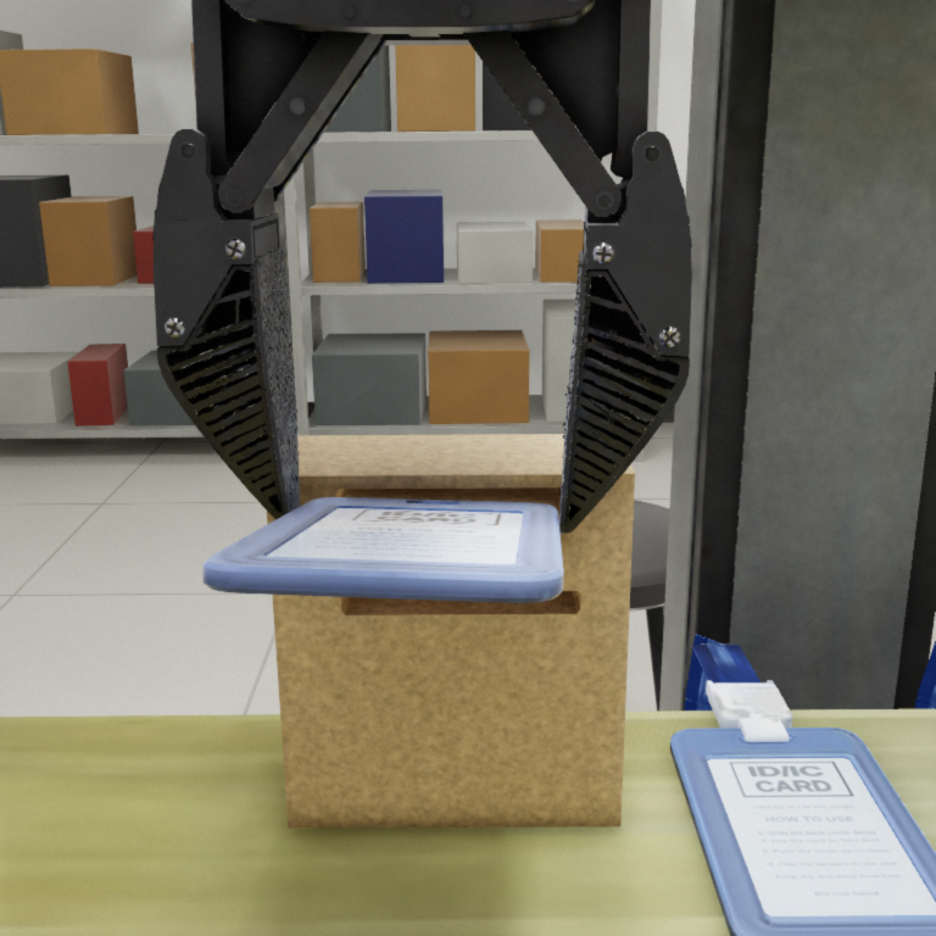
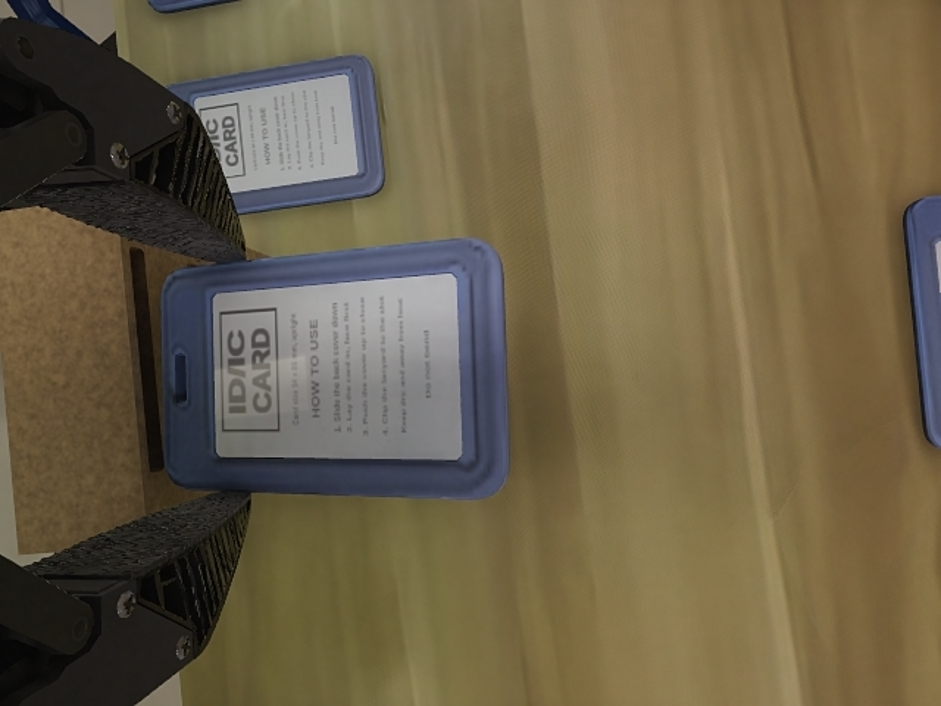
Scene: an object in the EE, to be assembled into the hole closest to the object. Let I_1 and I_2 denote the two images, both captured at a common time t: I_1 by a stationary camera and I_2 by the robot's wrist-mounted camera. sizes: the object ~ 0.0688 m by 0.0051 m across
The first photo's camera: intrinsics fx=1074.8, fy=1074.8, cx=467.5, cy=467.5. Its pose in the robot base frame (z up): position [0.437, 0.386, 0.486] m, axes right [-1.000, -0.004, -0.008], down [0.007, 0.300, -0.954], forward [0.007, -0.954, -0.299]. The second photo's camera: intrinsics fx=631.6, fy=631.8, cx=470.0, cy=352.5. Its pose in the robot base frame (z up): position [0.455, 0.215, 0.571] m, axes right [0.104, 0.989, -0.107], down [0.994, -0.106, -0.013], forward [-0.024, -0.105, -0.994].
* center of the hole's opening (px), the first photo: (459, 500)
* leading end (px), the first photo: (435, 508)
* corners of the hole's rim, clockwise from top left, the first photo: (335, 489), (583, 487), (582, 512), (336, 513)
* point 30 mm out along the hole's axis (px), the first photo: (458, 538)
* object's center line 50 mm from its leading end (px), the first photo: (414, 534)
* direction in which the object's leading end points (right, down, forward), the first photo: [0.07, -0.09, 0.99]
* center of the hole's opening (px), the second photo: (146, 359)
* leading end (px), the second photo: (166, 378)
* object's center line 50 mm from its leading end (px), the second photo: (304, 373)
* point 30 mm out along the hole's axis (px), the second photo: (237, 349)
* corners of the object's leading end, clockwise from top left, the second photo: (158, 282), (170, 284), (174, 473), (162, 476)
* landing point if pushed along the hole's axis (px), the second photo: (149, 380)
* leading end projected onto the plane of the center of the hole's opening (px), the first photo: (436, 501)
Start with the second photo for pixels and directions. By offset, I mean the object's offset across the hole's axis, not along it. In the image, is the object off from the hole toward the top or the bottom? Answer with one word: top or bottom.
bottom
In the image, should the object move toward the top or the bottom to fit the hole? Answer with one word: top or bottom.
top
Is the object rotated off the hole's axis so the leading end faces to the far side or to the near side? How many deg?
far side, 12°
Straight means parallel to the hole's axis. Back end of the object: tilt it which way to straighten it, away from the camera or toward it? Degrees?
Away from the camera, 12°
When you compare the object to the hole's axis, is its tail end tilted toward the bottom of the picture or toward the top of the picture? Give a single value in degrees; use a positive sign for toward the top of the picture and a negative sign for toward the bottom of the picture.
-3
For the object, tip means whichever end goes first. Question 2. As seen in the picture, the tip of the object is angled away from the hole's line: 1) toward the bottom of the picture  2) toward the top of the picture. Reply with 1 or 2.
2
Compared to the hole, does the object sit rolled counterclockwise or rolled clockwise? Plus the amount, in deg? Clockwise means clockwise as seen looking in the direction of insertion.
clockwise, 1°
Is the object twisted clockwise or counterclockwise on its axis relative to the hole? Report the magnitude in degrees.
clockwise, 1°
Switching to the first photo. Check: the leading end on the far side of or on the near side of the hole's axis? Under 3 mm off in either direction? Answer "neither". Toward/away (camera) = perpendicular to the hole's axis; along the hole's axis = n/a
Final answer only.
neither
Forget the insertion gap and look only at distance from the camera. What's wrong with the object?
Too far from the camera.
